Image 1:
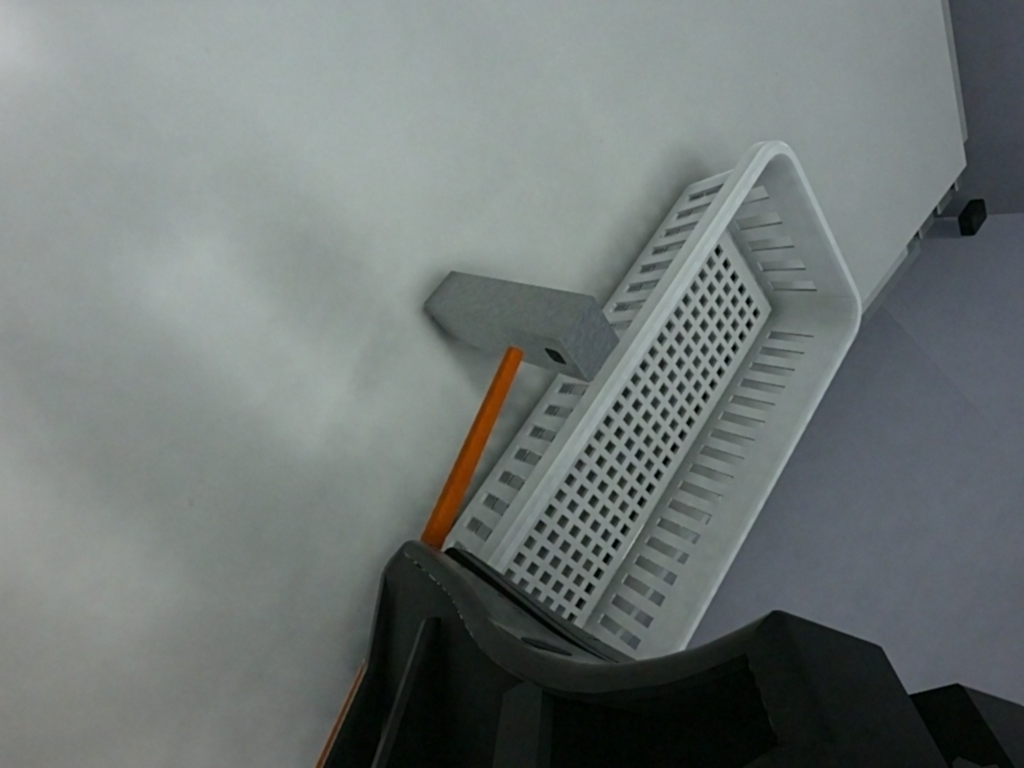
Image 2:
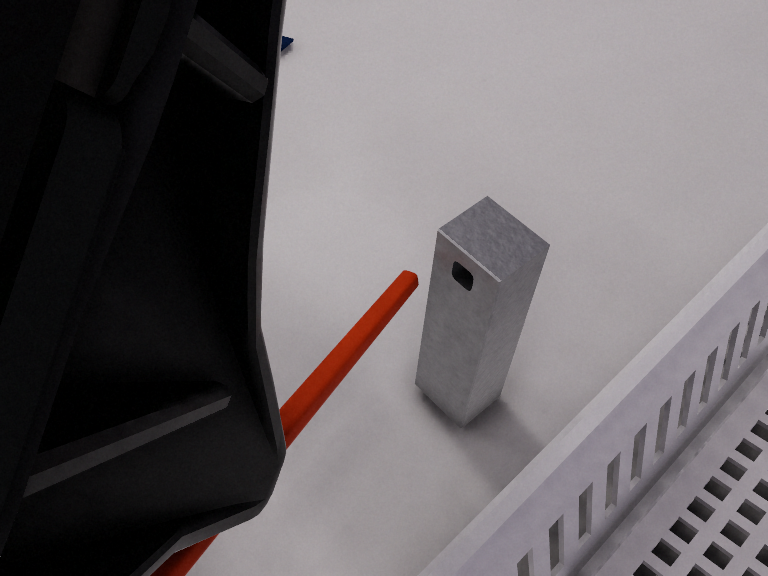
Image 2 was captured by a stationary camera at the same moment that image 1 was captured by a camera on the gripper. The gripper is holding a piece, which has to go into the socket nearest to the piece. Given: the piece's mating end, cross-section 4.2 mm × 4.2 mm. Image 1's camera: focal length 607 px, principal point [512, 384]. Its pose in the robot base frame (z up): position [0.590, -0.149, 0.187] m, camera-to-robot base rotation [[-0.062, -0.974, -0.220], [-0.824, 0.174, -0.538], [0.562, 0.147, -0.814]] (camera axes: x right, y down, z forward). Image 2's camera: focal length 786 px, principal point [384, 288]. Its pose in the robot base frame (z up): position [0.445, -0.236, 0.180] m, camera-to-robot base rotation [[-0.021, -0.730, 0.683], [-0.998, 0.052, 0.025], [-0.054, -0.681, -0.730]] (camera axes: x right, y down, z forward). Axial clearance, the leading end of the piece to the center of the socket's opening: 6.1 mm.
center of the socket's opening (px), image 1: [555, 356]
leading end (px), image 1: [516, 349]
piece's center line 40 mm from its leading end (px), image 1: [454, 490]
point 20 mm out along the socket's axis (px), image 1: [512, 413]
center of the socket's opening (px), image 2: [462, 276]
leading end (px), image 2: [411, 276]
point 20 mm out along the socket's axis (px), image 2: [393, 326]
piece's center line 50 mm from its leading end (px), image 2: [270, 444]
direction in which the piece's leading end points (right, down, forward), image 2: [0.54, -0.62, 0.57]
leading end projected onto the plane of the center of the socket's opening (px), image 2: [431, 263]
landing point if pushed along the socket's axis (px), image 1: [529, 332]
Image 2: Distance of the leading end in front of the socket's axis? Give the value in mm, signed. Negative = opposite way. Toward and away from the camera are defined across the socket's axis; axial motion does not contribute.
-7.6
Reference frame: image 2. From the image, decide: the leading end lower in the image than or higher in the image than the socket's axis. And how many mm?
higher, 6.2 mm
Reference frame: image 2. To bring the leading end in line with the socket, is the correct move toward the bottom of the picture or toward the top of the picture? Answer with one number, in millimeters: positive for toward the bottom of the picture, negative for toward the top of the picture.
6.2
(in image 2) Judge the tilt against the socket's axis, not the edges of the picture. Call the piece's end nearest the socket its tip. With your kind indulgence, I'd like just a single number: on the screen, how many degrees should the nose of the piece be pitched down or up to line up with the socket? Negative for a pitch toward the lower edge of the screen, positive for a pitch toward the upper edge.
-12°
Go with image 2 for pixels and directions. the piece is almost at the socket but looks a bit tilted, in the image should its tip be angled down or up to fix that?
its tip should be angled down.
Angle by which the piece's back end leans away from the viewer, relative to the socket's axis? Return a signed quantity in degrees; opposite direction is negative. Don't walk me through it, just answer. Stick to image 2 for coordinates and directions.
-10
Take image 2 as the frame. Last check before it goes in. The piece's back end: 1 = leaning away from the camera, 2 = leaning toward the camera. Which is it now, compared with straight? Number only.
2
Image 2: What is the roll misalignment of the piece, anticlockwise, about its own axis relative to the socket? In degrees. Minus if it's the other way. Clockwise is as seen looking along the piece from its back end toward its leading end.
13
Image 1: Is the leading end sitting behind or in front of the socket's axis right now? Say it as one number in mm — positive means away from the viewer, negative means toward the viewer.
-2.7
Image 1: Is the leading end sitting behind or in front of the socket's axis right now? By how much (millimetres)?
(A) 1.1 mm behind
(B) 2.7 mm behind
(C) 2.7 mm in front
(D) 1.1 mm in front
C
